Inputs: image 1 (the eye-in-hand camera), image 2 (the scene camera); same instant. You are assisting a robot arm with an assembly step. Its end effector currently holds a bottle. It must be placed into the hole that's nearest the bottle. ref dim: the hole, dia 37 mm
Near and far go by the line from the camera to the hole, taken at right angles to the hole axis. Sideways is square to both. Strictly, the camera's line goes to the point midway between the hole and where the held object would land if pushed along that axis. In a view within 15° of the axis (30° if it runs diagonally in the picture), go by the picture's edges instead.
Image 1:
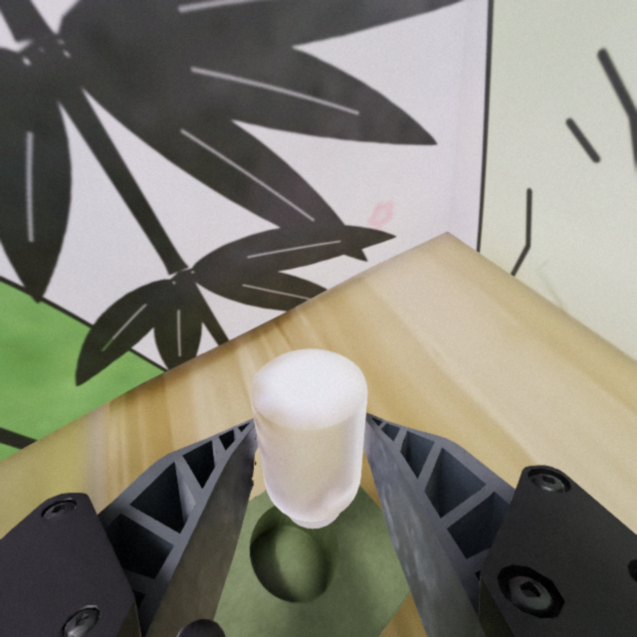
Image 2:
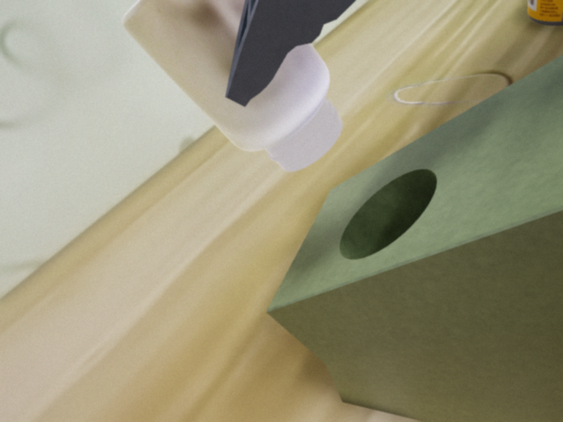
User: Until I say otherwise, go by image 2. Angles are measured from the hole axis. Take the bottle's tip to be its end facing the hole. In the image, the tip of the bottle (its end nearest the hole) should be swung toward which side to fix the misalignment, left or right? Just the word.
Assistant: right
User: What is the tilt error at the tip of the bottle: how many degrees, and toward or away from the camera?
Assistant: 15° away from the camera
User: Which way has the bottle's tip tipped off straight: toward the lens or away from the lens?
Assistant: Away from the lens, by 15°.
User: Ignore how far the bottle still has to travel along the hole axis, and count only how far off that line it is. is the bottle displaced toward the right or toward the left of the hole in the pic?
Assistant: toward the left
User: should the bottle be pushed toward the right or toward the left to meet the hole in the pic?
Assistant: toward the right
